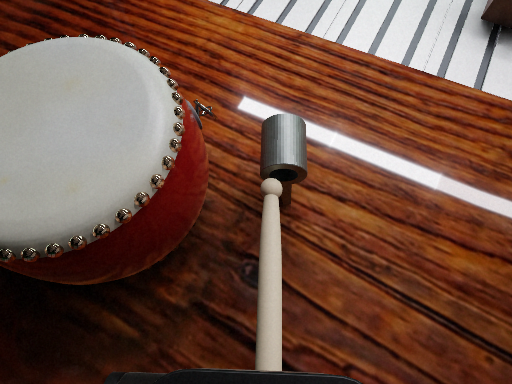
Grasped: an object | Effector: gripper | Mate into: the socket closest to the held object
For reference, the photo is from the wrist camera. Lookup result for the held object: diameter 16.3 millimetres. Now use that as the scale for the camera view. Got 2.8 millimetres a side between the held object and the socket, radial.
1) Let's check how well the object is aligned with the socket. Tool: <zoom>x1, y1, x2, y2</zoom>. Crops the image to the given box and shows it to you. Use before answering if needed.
<zoom>210, 150, 330, 270</zoom>
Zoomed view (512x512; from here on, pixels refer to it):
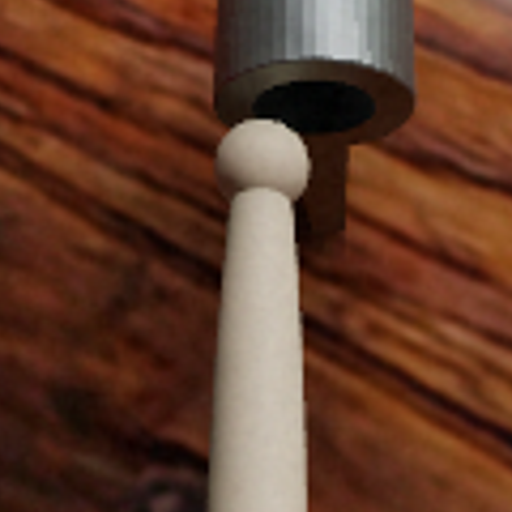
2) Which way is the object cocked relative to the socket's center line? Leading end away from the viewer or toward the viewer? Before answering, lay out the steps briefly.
If it were straight, the object would be seen about 65° from end-on
It's seen about 60° from end-on
Its tail end leans 65 - 60 = 5° toward the viewer, so its leading end points away from the viewer
Answer: away
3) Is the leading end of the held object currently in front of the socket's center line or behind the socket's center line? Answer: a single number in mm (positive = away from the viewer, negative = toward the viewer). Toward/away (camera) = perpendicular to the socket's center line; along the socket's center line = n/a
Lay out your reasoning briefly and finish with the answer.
Leading end at (262, 126), socket at (313, 108)
Gap along the axis ≈ 4.7 mm
Pushed straight in, it lands at (262, 102)
Its miss has a component of 6.0 px toward the viewer
Scale that way ≈ 2.53 px/mm
Offset = 6.0 / 2.53 = 2.4 mm
Answer: -2.4
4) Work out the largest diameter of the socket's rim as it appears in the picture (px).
123 px
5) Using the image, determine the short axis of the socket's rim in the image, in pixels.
55 px
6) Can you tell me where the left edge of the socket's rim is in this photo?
(251, 107)
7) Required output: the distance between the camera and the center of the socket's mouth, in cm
23.6 cm
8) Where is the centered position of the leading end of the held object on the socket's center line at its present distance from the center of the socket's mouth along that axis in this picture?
(313, 132)
